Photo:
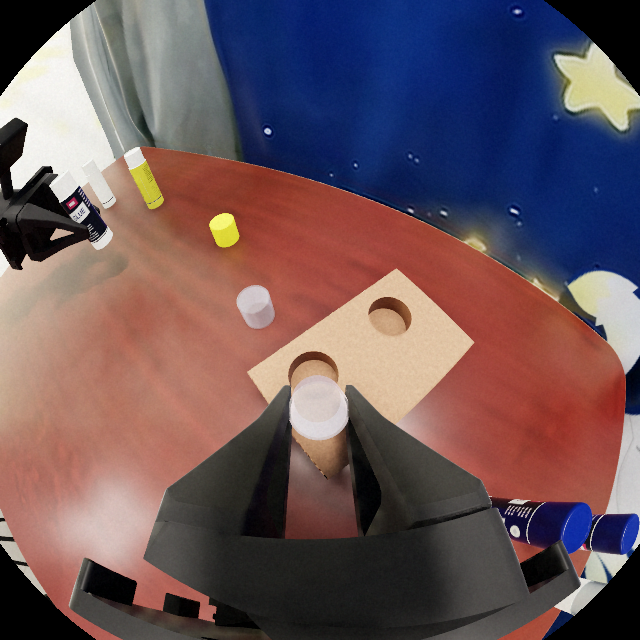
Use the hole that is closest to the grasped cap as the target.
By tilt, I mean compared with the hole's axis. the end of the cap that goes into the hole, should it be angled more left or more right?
right
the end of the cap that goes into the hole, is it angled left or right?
left
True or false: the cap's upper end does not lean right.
false
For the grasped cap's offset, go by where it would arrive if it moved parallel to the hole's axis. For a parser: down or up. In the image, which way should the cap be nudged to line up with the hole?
up
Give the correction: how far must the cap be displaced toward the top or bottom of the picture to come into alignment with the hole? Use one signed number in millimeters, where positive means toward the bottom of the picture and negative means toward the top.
-18 mm
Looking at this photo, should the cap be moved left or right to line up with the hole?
It should be moved left.
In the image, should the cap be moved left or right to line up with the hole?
Left
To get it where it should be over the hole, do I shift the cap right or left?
left
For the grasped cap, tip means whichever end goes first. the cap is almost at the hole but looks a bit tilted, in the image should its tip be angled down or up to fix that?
its tip should be angled down.
